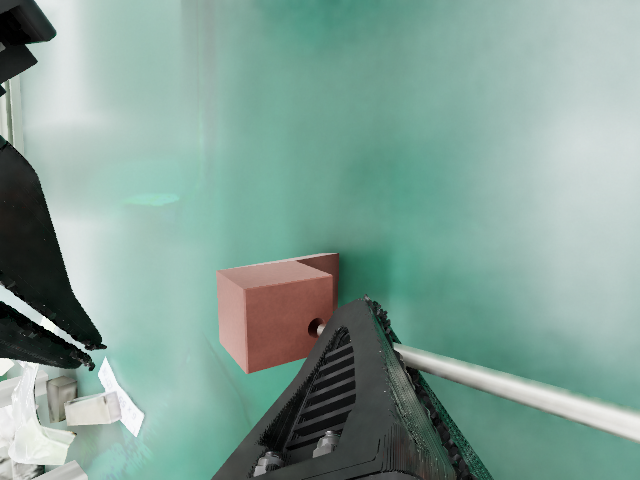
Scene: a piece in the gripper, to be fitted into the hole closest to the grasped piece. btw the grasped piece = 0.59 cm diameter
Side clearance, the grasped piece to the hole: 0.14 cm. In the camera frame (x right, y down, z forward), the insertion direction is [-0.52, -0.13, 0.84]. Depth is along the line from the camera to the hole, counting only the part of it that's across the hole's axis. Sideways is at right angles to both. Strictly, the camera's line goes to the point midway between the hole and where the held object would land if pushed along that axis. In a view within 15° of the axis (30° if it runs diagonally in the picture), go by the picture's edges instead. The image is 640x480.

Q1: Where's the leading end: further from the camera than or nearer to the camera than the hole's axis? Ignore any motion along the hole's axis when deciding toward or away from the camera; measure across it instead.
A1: Further
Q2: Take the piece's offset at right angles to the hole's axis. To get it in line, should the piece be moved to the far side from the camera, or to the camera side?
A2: To the camera side, 1.9 mm.
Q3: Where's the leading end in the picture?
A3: [322, 330]
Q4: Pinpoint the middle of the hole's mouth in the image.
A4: [316, 327]
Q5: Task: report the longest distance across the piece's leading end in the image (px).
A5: 14 px
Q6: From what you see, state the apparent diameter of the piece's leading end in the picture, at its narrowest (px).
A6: 12 px
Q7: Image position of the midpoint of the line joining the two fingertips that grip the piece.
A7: [357, 309]
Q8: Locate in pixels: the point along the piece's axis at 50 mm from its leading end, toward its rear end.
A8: [408, 356]
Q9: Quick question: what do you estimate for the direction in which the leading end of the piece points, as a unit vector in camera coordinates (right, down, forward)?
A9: [-0.53, 0.04, 0.85]
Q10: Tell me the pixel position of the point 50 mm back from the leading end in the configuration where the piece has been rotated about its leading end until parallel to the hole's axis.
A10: [406, 383]
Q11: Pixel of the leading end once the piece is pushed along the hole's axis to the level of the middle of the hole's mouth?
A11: [320, 329]
